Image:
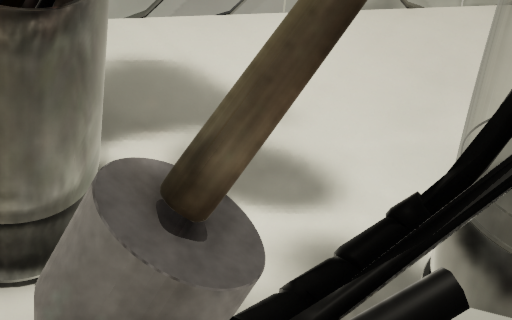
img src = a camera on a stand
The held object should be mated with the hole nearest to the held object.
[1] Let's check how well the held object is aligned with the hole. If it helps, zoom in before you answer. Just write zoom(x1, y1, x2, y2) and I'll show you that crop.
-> zoom(100, 60, 320, 280)
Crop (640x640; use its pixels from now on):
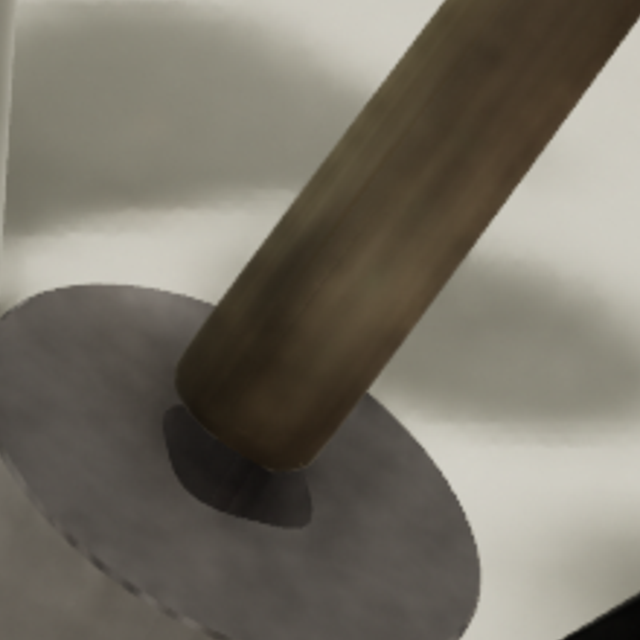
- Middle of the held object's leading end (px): [227, 434]
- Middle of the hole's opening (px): [237, 466]
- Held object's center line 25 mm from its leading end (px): [349, 269]
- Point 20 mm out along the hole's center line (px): [313, 344]
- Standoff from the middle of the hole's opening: 3 mm
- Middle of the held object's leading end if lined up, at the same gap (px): [250, 446]
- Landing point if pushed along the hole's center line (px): [214, 454]
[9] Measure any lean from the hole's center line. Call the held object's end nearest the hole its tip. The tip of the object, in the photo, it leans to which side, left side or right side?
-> left
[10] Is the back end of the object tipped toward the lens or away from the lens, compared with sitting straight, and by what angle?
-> Away from the lens, 20°
